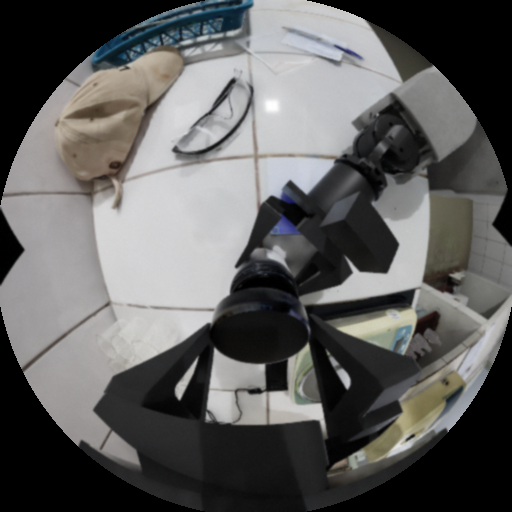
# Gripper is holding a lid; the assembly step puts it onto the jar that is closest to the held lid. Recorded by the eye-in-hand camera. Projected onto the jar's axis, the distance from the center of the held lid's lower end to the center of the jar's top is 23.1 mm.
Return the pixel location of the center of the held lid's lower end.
(259,323)

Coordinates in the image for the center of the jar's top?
(264,307)

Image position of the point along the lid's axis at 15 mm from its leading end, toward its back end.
(260,340)

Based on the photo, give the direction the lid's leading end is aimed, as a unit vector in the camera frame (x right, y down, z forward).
[-0.01, -0.48, 0.88]

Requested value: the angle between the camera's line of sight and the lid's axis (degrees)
49.9°

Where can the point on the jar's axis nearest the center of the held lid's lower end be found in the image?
(265,323)

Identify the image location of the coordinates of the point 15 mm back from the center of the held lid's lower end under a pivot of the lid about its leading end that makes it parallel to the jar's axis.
(259,336)

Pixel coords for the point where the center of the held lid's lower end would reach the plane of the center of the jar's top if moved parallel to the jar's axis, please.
(259,306)

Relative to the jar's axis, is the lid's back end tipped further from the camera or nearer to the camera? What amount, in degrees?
further, 15.3°

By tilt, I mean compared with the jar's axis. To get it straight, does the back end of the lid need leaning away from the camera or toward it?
Toward the camera

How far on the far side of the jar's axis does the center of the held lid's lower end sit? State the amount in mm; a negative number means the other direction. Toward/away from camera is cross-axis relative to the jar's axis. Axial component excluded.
-1
